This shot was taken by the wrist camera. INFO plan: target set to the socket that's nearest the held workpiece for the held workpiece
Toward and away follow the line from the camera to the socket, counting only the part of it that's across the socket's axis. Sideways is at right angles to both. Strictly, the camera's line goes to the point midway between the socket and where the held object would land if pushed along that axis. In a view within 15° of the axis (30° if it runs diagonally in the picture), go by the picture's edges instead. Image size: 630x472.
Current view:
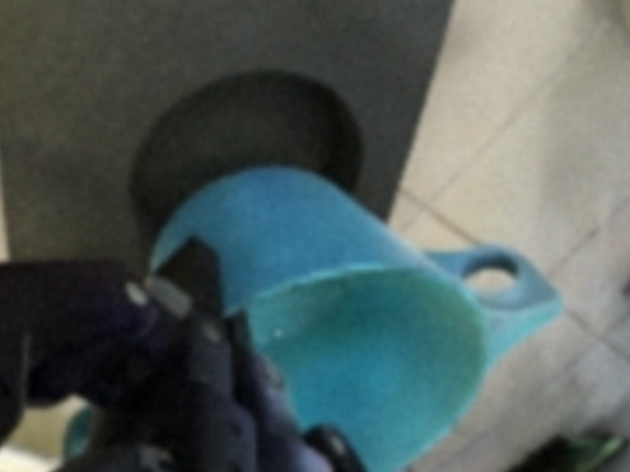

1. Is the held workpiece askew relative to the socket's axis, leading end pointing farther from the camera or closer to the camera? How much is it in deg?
3° farther

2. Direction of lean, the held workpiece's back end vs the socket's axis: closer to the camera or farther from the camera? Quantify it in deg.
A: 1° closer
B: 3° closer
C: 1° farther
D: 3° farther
B

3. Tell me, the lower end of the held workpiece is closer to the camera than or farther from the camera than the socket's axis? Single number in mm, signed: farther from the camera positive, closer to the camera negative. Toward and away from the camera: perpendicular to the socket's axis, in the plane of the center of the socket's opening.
16.9

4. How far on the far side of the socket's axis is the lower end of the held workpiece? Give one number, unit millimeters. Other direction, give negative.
16.9
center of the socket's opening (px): (249, 179)
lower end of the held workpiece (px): (255, 253)
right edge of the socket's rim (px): (361, 130)
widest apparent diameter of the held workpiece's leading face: 209 px
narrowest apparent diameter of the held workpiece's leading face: 154 px
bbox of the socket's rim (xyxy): [127, 70, 363, 269]
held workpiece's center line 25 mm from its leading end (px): (277, 307)
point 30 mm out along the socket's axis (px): (279, 241)
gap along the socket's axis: 14.4 mm
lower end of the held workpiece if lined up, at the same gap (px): (263, 207)
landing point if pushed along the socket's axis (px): (243, 225)
